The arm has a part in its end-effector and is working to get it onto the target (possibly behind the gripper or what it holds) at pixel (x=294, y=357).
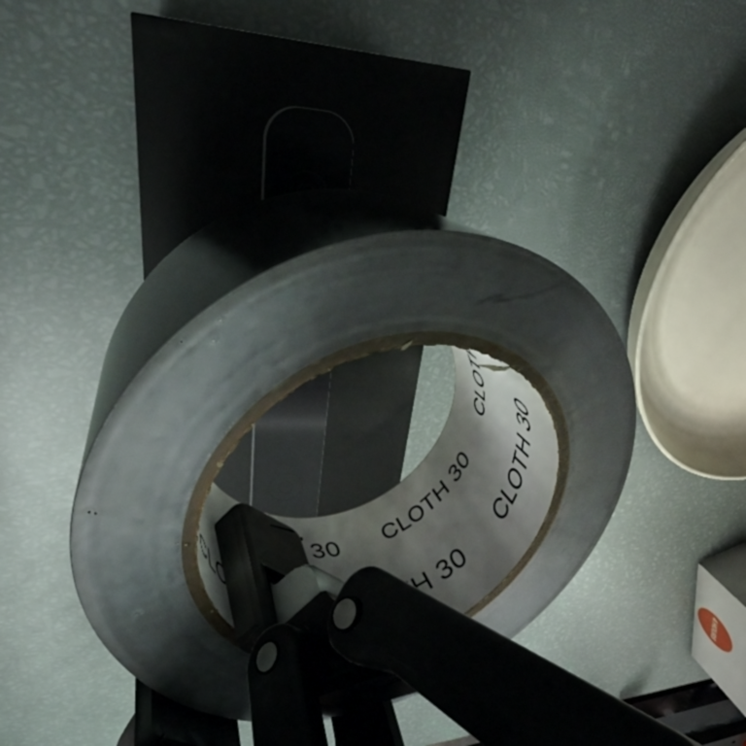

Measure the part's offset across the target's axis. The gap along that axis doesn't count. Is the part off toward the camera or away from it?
toward
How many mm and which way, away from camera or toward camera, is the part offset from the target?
7.4 mm toward the camera.
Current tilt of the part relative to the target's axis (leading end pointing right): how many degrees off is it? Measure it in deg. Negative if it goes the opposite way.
-4
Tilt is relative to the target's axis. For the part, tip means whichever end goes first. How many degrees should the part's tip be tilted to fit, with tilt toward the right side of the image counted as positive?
4°
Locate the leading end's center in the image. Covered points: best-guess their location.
(330, 405)
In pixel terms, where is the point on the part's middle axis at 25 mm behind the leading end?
(358, 454)
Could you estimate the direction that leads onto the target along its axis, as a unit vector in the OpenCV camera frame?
[-0.26, -0.43, 0.86]
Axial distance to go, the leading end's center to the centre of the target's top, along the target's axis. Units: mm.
53.2 mm
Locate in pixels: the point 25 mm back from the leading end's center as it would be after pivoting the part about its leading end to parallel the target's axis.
(351, 456)
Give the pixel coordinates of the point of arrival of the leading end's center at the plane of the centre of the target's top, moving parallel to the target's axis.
(302, 334)
